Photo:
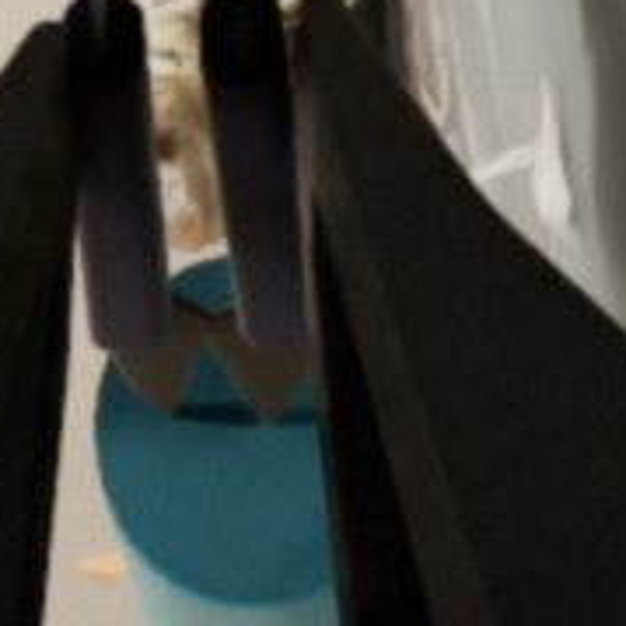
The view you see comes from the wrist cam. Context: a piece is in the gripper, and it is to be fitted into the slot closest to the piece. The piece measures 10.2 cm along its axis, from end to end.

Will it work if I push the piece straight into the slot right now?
Not yet. Move the piece 3.7 mm right and 5.0 mm farther from the camera. Then slide it straight in.

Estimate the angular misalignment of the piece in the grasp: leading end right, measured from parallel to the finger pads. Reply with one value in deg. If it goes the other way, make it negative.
2

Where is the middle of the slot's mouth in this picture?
(247, 413)

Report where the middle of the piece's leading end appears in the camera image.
(218, 421)

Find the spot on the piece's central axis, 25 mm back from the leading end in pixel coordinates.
(208, 340)

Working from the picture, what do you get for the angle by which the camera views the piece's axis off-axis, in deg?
17

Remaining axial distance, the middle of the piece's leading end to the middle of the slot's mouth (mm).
14.4 mm

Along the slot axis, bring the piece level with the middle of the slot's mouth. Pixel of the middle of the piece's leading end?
(222, 462)

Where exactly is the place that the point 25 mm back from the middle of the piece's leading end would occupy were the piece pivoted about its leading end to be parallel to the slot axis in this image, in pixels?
(209, 338)

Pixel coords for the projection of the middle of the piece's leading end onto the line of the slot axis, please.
(244, 371)
